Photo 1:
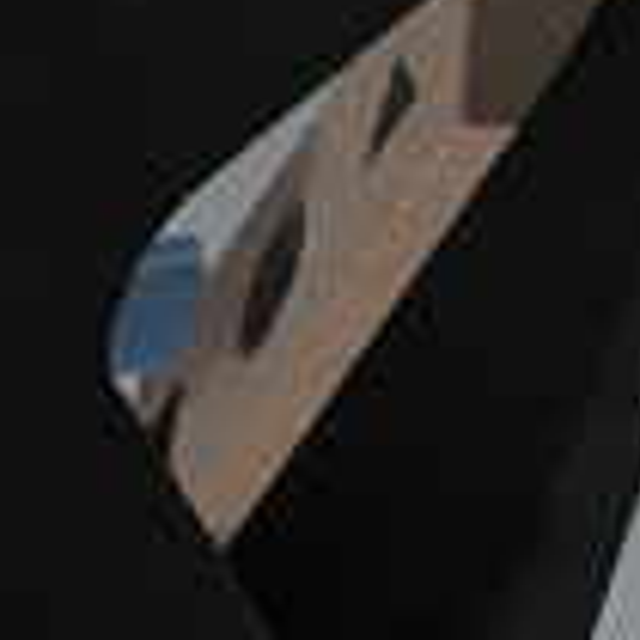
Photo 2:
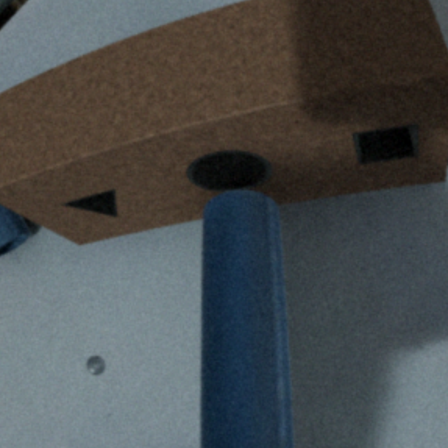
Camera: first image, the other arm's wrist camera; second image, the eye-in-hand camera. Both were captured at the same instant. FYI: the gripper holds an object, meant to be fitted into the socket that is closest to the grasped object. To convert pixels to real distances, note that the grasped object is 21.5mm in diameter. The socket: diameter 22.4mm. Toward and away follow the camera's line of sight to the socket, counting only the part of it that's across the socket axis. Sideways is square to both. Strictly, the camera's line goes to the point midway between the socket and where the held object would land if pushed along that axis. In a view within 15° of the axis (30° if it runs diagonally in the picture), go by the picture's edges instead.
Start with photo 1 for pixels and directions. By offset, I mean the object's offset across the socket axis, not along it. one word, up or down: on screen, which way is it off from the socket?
down

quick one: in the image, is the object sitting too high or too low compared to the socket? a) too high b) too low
b

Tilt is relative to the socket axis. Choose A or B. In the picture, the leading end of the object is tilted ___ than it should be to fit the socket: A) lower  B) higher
B

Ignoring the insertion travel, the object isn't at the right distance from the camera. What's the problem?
It's too far from the camera.

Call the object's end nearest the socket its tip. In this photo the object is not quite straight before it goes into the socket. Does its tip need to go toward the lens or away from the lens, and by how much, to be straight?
Toward the lens, 5°
